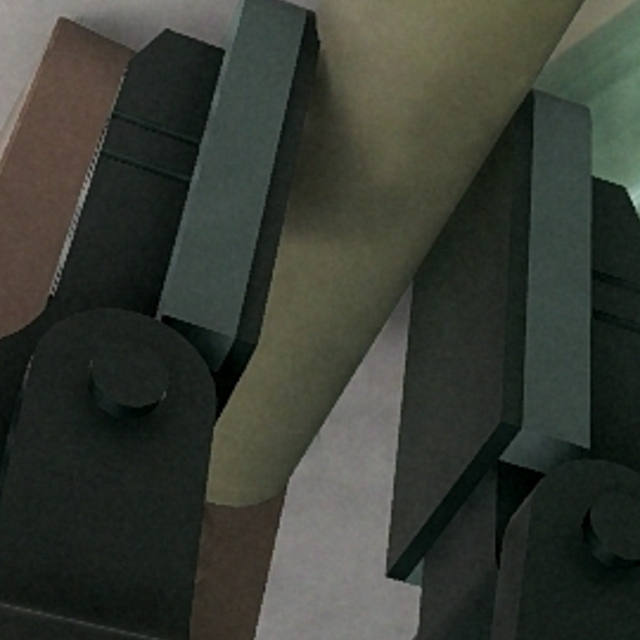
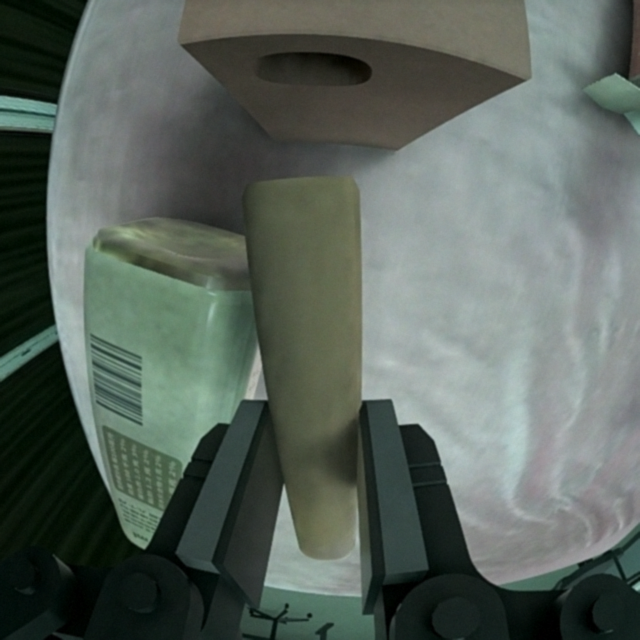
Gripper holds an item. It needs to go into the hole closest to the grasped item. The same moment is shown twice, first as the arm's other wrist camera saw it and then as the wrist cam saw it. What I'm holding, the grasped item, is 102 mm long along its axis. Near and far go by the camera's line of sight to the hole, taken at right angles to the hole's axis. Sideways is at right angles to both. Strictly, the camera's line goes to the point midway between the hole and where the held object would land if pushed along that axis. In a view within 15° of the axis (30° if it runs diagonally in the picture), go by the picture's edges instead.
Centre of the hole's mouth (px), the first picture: x=139, y=524
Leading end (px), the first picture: x=206, y=449
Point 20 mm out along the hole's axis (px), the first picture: x=208, y=439
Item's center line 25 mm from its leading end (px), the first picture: x=280, y=311
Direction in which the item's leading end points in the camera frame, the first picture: [-0.32, 0.60, 0.73]
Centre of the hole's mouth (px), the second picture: x=311, y=70
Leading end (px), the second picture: x=299, y=180
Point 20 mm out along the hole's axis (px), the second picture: x=302, y=190
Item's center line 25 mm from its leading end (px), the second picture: x=310, y=330
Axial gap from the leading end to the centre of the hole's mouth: 18 mm
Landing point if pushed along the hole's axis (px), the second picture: x=308, y=70
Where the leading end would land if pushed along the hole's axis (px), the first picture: x=142, y=527
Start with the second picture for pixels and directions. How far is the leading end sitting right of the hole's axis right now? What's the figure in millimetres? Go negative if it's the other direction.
0
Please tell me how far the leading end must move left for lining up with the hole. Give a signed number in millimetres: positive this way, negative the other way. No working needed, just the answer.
0
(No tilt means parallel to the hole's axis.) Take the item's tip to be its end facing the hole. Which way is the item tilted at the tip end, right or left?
Left
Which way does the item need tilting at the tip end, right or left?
Right
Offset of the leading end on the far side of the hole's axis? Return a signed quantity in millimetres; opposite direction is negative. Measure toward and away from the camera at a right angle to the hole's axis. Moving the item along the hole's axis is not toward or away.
0
